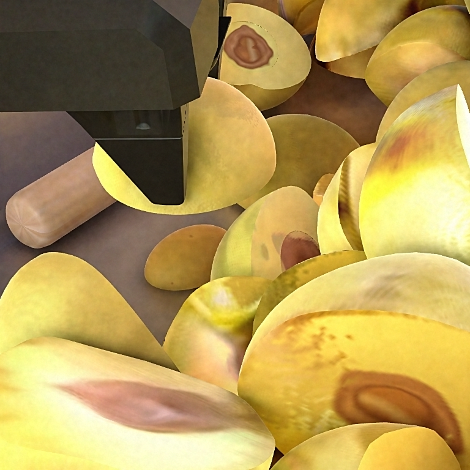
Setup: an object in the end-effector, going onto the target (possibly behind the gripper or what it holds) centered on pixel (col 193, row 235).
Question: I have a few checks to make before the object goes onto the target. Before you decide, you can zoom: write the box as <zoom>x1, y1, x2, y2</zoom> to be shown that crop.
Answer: <zoom>70, 10, 340, 280</zoom>
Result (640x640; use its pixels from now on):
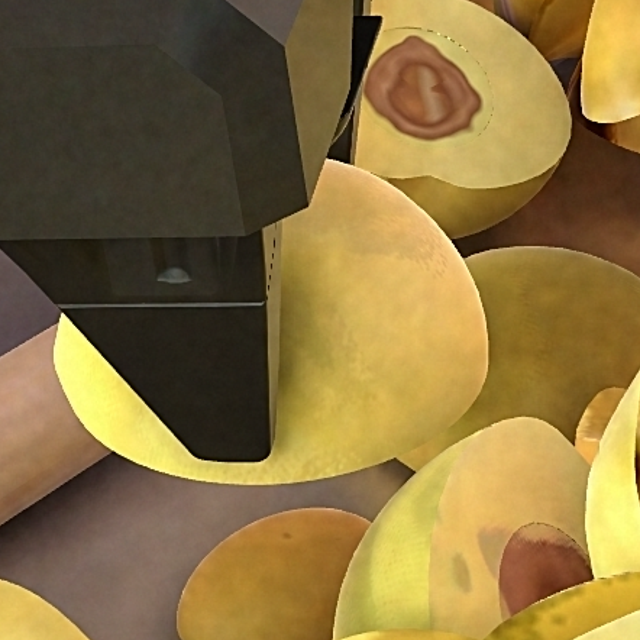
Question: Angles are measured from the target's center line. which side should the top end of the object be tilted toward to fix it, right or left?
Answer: left
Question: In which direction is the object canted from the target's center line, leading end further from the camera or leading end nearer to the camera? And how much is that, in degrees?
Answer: 4 degrees further
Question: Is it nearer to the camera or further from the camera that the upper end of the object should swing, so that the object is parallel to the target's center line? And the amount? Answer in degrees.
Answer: 4 degrees further
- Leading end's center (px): (275,359)
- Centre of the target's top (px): (292,534)
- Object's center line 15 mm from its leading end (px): (284,274)
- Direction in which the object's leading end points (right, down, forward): [-0.11, 0.78, 0.61]
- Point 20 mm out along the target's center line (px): (294,427)
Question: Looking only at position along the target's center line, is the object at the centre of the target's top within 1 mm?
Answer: No
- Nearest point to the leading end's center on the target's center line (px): (296,357)
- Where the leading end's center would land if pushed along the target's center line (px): (272,536)
